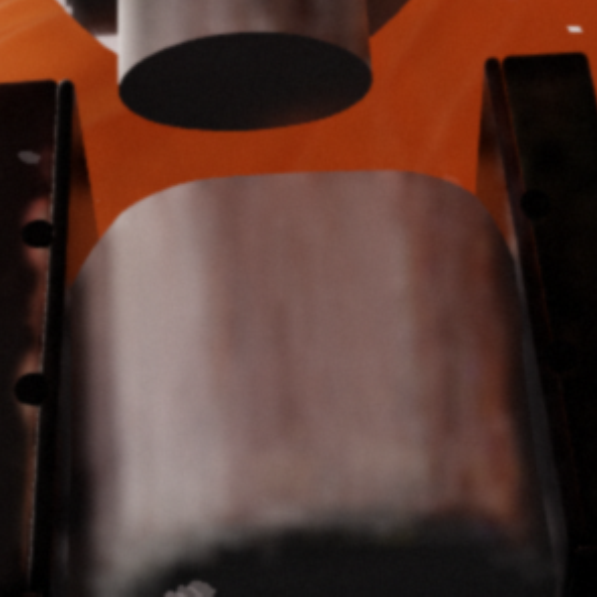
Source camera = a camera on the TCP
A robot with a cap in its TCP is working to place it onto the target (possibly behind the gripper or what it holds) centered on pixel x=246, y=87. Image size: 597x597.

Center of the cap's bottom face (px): [292, 326]
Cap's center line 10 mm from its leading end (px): [301, 473]
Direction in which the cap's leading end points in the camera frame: [-0.08, -0.79, 0.61]
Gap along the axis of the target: 16.5 mm
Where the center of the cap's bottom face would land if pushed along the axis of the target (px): [281, 100]
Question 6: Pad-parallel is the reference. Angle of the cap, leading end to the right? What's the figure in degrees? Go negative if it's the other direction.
0.2
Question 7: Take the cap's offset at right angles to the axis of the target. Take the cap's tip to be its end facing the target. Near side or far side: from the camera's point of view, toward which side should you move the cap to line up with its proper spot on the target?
Near side
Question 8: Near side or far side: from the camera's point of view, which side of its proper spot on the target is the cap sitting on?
Far side
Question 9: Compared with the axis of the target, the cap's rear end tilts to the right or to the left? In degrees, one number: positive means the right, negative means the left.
0.5
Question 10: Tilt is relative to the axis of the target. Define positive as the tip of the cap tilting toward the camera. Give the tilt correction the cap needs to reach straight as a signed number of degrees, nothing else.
7.0
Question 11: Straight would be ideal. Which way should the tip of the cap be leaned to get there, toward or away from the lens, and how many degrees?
Toward the lens, 7.0°
